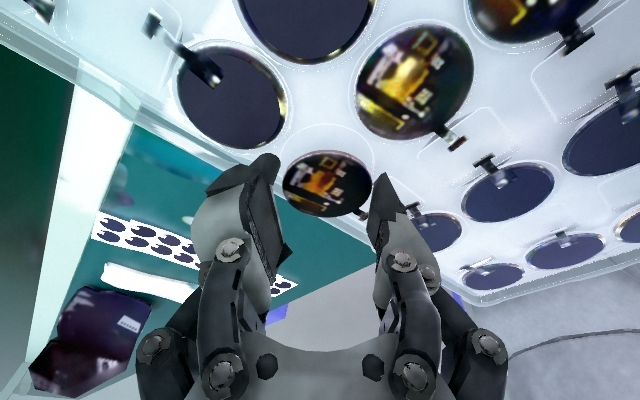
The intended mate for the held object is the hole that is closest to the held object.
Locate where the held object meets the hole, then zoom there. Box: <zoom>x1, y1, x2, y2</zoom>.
<zoom>240, 100, 400, 260</zoom>
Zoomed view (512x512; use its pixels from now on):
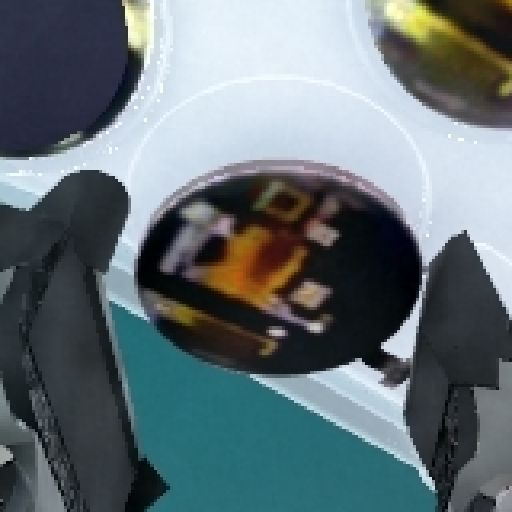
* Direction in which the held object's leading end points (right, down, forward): [0.01, -0.73, 0.68]
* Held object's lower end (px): [278, 273]
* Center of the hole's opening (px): [277, 217]
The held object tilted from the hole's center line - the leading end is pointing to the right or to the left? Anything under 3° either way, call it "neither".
neither
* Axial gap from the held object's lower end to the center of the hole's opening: 7 mm
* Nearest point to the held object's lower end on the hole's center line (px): [276, 244]
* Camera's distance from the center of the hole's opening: 13.3 cm
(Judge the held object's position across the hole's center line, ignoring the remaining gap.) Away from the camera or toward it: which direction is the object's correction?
Toward the camera.
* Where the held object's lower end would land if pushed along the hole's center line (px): [278, 246]
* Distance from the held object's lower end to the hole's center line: 6 mm
